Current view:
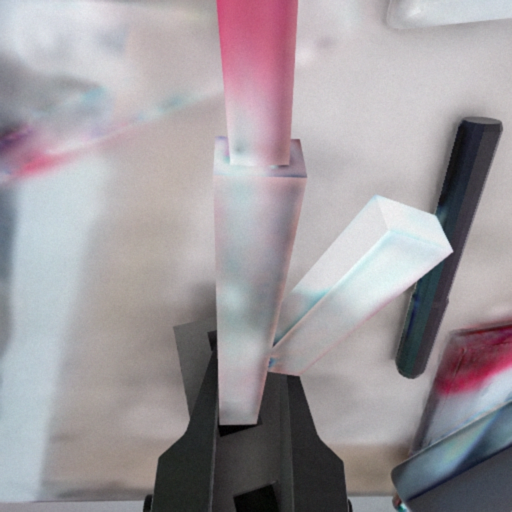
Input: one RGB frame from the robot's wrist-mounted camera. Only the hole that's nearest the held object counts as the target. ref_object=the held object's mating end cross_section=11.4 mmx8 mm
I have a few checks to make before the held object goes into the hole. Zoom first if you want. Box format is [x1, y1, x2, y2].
[190, 360, 300, 470]
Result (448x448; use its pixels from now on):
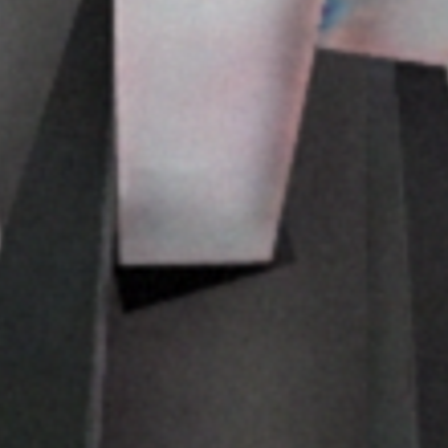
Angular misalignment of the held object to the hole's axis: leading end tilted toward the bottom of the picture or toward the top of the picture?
Down
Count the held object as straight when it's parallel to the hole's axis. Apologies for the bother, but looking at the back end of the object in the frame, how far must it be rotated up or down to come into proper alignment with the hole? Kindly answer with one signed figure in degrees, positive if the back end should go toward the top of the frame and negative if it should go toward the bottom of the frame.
-7°
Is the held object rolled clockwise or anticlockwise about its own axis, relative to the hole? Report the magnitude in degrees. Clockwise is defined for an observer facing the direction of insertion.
Clockwise, 14 degrees
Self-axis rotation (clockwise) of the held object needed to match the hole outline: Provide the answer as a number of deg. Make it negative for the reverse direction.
-14
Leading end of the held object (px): (195, 207)
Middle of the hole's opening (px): (193, 219)
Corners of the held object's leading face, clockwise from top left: (122, 156), (266, 152), (270, 261), (120, 265)
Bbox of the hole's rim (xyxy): [93, 131, 296, 314]
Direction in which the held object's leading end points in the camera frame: [-0.04, 0.65, 0.76]
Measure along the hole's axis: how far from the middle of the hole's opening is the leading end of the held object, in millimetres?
Hard to tell when looking along the axis: roughly 0 to 8 mm. A side view would settle it.
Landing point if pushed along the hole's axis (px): (195, 212)
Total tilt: 7 degrees
